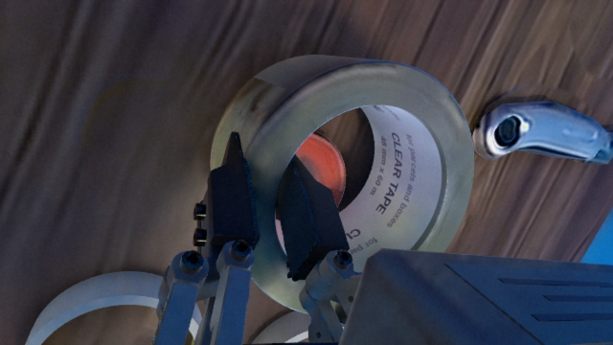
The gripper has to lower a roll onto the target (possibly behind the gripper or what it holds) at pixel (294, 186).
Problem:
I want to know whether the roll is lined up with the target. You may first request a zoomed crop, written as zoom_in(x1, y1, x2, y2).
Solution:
zoom_in(170, 20, 440, 290)
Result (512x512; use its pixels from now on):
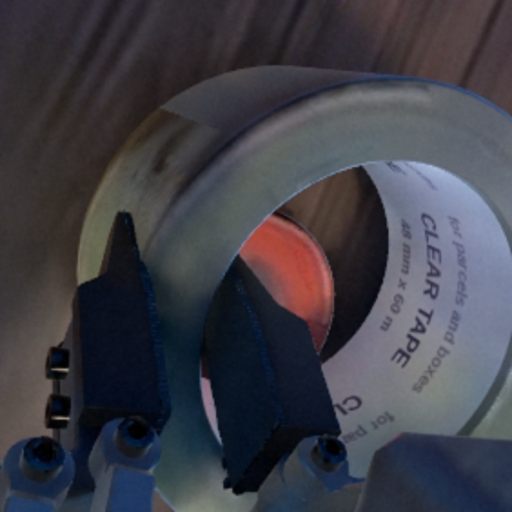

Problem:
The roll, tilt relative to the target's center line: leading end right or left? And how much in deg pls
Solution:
0°

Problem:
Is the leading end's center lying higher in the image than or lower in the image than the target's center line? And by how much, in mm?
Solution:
15.9 mm higher

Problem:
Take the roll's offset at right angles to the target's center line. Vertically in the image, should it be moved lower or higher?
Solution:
Lower

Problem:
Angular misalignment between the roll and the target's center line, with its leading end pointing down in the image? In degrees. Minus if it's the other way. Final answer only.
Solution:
-1

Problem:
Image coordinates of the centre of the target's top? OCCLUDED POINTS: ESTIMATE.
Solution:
(236, 314)

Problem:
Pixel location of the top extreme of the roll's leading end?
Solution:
(273, 64)

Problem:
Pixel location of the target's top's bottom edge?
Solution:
(237, 413)

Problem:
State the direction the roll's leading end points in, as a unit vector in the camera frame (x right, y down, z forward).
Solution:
[-0.36, -0.31, 0.88]

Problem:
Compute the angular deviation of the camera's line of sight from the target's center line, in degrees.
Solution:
27

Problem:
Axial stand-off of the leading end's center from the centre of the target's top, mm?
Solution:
2.6 mm

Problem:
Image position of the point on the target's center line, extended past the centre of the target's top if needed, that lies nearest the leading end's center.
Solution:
(239, 317)

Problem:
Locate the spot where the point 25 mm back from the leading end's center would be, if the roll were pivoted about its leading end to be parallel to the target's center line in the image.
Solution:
(304, 288)

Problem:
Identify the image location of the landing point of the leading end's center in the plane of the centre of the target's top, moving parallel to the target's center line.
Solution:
(267, 262)

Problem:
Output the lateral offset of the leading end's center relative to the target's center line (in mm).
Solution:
19.0
